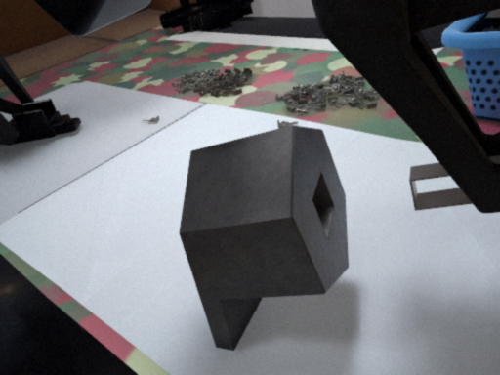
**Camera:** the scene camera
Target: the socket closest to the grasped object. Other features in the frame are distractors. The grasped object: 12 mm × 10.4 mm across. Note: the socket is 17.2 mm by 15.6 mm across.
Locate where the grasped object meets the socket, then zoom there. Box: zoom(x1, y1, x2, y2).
zoom(240, 70, 460, 290)
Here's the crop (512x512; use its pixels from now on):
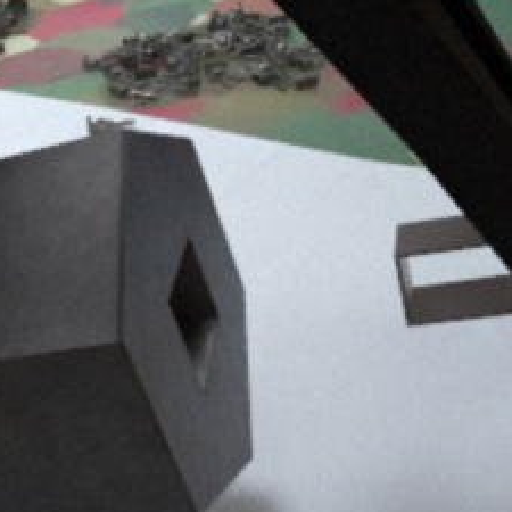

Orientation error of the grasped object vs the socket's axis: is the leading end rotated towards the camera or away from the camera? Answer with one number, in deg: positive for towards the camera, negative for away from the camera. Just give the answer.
1

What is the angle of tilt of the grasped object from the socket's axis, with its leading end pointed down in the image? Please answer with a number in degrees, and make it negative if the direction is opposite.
-1

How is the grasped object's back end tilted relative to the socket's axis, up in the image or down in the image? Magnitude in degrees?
down, 1°

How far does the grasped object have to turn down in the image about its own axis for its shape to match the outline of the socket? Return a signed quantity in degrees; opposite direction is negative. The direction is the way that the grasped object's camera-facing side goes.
13

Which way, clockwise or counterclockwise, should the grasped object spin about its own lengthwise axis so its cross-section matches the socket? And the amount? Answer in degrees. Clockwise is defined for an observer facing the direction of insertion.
counterclockwise, 13°

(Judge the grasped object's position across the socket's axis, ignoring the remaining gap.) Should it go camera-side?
Yes.

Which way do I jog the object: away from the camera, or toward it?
toward

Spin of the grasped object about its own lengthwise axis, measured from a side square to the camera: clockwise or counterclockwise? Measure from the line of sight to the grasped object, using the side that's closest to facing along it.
counterclockwise

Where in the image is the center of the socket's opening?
(195, 310)

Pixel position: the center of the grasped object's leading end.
(401, 274)

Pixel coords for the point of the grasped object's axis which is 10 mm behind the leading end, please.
(481, 263)

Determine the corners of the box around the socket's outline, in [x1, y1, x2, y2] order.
[168, 234, 219, 389]

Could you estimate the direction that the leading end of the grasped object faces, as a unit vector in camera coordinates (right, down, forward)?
[-0.89, 0.14, 0.44]

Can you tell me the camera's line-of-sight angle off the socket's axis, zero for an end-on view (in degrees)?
73°

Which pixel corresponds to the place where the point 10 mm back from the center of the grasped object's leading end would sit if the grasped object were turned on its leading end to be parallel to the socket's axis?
(481, 261)

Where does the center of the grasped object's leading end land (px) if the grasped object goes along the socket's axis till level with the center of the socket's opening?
(204, 305)
